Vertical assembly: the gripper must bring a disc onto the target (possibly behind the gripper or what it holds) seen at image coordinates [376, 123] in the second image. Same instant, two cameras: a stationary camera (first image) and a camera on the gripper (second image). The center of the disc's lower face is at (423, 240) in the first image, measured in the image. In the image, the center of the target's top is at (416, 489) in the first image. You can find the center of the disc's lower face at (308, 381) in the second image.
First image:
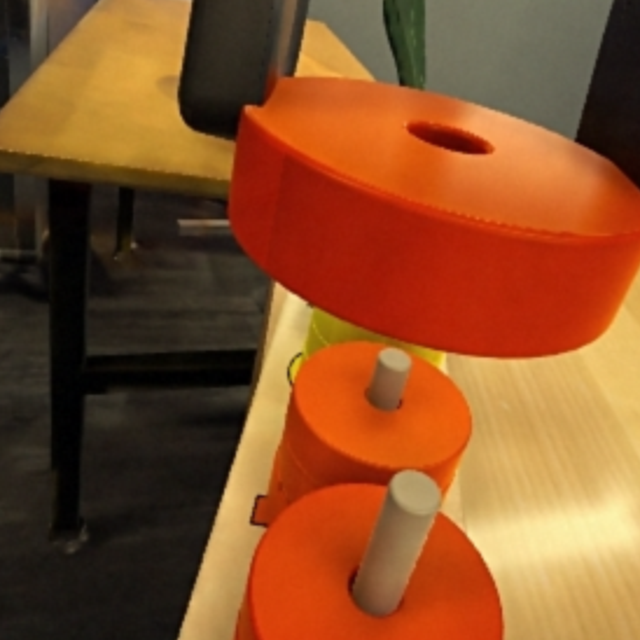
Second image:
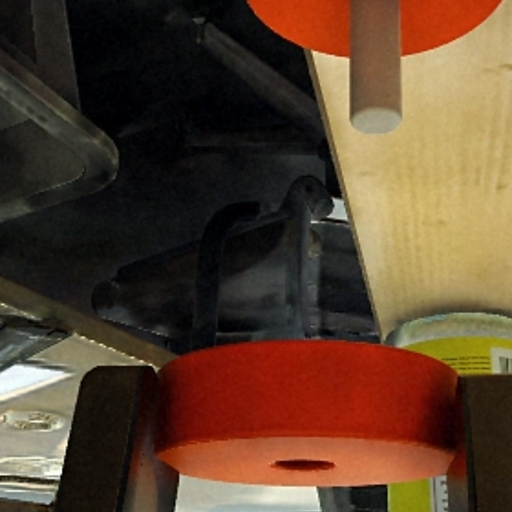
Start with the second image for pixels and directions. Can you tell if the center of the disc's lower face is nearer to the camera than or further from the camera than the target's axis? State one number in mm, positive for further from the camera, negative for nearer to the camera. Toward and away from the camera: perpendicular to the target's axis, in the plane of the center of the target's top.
2
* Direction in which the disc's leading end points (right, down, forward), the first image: [-0.23, 0.86, 0.46]
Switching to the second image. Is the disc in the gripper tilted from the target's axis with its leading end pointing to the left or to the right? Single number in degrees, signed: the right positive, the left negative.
0.3
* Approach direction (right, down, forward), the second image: [0.00, -0.96, 0.28]
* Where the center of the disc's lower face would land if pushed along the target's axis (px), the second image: (309, 130)
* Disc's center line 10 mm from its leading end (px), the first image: (453, 140)
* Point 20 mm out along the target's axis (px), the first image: (465, 364)
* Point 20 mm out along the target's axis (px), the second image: (379, 268)
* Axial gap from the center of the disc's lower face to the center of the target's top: 34 mm
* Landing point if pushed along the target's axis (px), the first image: (347, 485)
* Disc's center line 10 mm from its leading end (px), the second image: (307, 463)
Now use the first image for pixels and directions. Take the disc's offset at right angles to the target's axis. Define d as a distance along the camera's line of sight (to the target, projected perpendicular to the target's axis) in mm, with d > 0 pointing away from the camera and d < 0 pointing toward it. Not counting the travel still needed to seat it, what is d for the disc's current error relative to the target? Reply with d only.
-3
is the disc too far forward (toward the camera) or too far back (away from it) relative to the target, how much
too far forward, 3 mm
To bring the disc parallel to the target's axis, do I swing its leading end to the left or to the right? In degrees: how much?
Left, 0.4°
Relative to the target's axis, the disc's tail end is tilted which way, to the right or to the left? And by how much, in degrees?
Left, 0.4°
